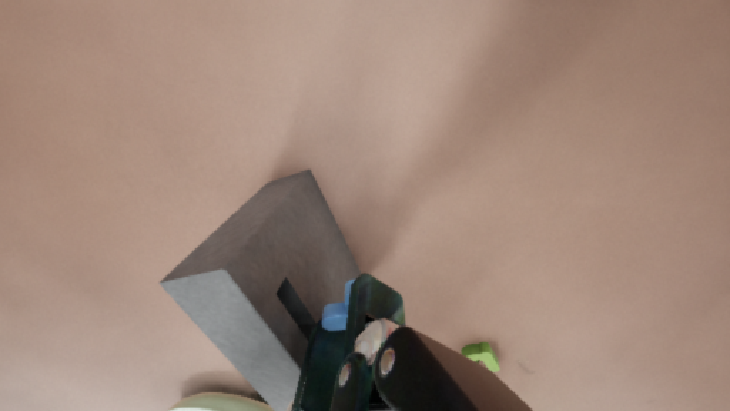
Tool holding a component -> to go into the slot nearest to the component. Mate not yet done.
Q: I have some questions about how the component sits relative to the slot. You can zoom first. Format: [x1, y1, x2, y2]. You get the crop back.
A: [240, 230, 390, 380]
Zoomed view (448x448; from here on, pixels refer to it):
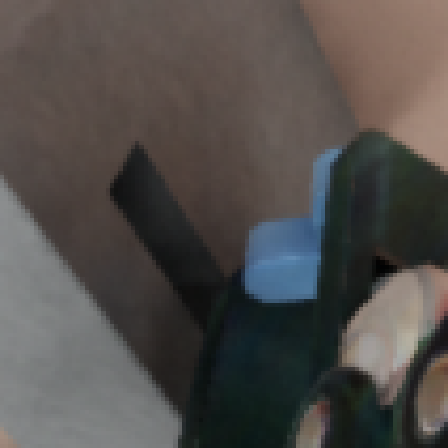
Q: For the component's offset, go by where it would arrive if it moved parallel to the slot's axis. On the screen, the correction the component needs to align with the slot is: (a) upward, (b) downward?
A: (a) upward
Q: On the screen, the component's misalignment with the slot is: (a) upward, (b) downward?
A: (b) downward
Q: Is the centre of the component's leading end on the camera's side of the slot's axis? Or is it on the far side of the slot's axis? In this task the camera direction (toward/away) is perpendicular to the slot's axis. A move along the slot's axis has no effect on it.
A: far side
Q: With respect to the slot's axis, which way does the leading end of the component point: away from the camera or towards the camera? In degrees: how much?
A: towards, 16°
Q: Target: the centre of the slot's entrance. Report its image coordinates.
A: [172, 239]
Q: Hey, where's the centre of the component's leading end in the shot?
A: [247, 264]
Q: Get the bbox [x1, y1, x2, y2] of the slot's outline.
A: [107, 139, 227, 337]
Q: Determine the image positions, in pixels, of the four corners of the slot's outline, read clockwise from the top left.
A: [137, 139], [227, 280], [206, 337], [107, 192]
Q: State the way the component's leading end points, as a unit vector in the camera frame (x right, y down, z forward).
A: [-0.98, 0.17, 0.06]
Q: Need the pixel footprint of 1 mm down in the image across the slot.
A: 7.4
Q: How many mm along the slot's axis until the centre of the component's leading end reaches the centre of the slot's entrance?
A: 9 mm
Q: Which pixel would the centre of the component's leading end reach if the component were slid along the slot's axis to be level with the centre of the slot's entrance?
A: [193, 271]
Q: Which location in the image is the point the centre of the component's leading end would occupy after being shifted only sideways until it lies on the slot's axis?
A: [226, 232]
